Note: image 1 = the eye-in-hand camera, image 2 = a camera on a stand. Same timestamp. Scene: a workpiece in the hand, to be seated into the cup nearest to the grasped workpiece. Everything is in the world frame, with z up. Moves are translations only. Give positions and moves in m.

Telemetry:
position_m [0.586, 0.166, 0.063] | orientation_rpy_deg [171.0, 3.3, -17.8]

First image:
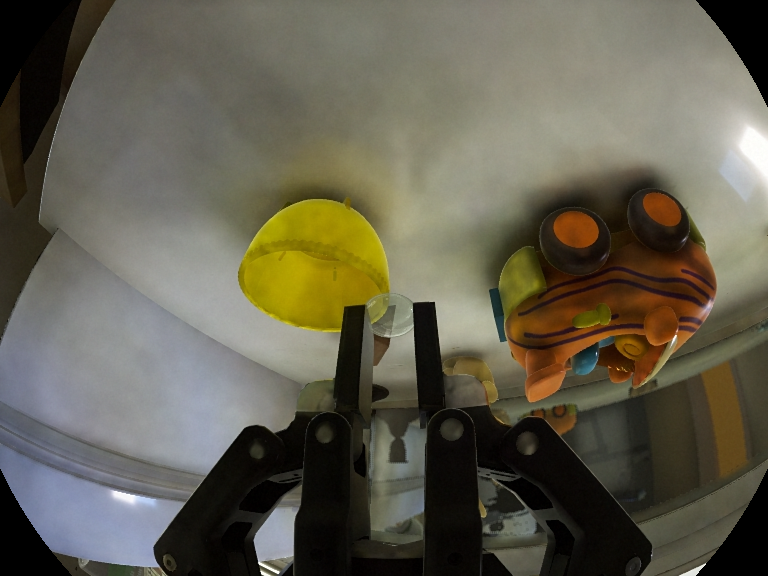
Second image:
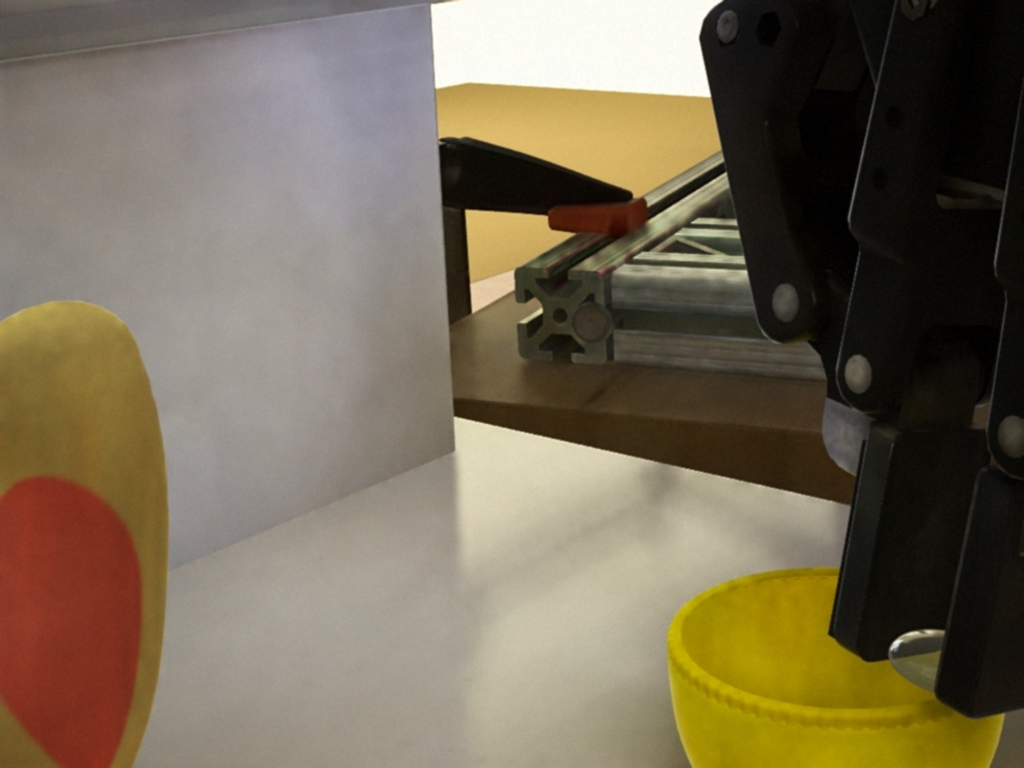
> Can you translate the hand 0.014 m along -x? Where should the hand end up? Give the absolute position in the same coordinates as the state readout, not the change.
[0.572, 0.166, 0.063]

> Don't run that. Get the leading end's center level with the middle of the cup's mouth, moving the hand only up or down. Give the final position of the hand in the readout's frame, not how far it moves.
[0.586, 0.166, 0.059]
